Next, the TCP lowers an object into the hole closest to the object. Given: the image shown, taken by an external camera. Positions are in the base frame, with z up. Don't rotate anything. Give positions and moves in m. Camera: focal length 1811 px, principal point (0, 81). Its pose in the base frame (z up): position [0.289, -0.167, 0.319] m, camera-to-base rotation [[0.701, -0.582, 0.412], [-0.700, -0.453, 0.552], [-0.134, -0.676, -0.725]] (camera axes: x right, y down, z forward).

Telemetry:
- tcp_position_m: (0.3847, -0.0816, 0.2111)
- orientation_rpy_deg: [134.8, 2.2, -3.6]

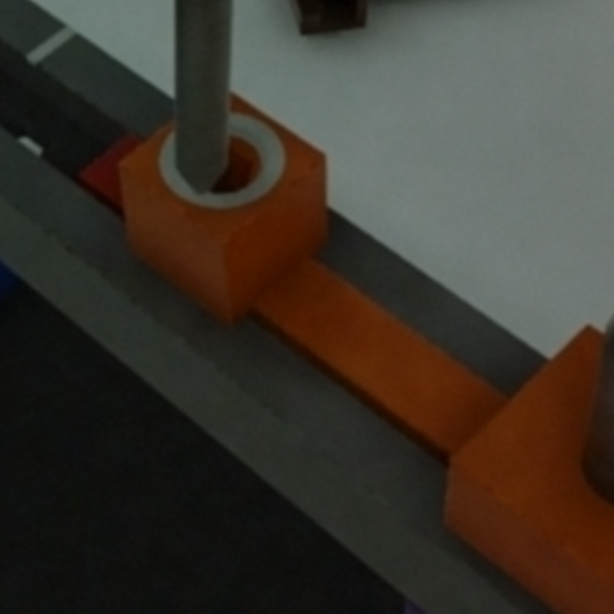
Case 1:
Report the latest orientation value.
[134.8, 2.2, -3.6]
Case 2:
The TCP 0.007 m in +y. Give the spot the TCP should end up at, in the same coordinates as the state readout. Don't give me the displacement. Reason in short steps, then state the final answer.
Now at (0.3847, -0.0816, 0.2111)
Move by (0.0000, 0.0070, 0.0000)
x: 0.3847 + 0.0000 = 0.3847
y: -0.0816 + 0.0070 = -0.0746
z: 0.2111 + 0.0000 = 0.2111
Final answer: (0.3847, -0.0746, 0.2111)
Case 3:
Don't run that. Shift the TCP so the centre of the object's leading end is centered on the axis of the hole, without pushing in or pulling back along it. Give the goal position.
(0.3936, -0.0768, 0.2111)
